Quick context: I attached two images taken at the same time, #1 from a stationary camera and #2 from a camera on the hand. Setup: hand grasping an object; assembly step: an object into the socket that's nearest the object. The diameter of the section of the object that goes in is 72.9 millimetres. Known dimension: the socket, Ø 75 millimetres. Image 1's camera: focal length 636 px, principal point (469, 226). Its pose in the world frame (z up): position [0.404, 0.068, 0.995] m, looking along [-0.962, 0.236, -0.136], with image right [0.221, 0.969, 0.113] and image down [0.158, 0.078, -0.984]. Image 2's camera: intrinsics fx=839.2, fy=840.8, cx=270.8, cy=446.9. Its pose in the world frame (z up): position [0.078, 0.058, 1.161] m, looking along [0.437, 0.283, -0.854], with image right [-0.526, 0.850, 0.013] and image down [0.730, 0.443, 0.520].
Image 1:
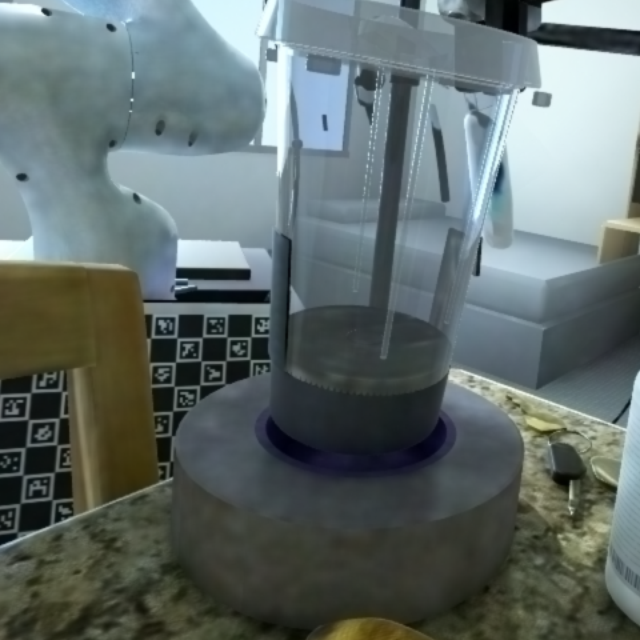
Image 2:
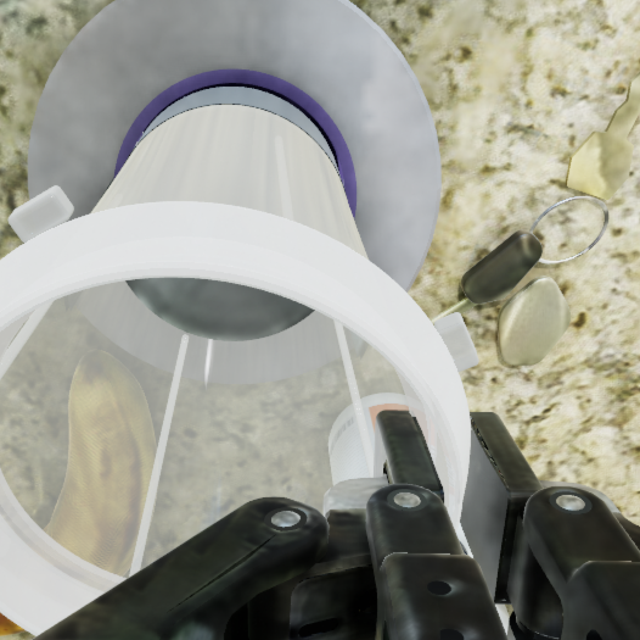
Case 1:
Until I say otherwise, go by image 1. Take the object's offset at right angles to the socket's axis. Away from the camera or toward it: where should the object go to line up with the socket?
Toward it
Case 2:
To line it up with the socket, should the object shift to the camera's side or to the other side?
the camera's side
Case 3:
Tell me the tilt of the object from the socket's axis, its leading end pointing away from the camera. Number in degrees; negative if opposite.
+5
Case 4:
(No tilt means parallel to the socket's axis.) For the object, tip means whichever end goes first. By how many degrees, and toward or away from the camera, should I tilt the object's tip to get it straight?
5 degrees, toward the camera.
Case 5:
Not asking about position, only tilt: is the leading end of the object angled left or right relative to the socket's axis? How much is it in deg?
2° left
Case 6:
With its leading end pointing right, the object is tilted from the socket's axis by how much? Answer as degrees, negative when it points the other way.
-2
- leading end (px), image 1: (355, 408)
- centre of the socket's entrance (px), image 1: (358, 424)
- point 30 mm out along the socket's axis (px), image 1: (365, 356)
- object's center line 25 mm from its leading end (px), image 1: (362, 354)
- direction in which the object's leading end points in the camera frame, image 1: [-0.16, 0.96, 0.22]
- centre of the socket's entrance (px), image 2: (235, 201)
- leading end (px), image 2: (234, 197)
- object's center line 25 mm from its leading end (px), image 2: (230, 226)
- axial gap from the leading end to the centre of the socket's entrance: 6.2 mm
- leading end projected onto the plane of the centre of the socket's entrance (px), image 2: (235, 192)
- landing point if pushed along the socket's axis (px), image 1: (354, 422)
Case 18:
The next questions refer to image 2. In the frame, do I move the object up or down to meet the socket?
down
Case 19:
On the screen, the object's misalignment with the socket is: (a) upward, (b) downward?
(a) upward
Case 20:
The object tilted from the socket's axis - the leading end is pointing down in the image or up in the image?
up
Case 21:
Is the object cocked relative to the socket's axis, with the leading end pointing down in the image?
no
